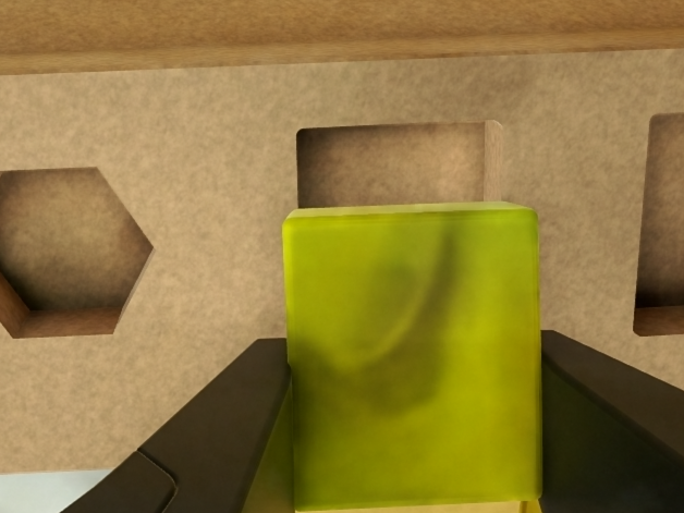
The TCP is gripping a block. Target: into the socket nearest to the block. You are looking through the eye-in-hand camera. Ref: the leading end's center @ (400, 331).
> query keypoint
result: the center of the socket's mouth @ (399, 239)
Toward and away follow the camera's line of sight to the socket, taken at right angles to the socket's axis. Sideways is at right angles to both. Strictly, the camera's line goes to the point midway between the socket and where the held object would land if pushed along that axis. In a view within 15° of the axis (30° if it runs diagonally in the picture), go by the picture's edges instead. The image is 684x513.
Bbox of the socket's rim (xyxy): [294, 119, 503, 352]
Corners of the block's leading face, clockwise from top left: (286, 207), (509, 199), (512, 452), (295, 460)
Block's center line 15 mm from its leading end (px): (417, 362)
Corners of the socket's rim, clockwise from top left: (294, 127), (503, 119), (497, 343), (302, 352)
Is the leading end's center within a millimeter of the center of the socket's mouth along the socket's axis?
No
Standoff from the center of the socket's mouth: 19.4 mm
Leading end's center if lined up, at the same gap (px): (421, 288)
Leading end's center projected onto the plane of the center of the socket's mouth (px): (381, 277)
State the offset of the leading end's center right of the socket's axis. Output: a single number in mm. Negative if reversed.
-4.4
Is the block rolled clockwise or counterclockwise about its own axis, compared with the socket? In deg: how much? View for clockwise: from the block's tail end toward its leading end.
0°
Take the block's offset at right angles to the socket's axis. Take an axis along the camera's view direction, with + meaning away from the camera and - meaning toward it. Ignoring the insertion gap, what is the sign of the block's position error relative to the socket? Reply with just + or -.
+
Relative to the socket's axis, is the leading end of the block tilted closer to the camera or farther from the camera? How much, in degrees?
Farther, 11°
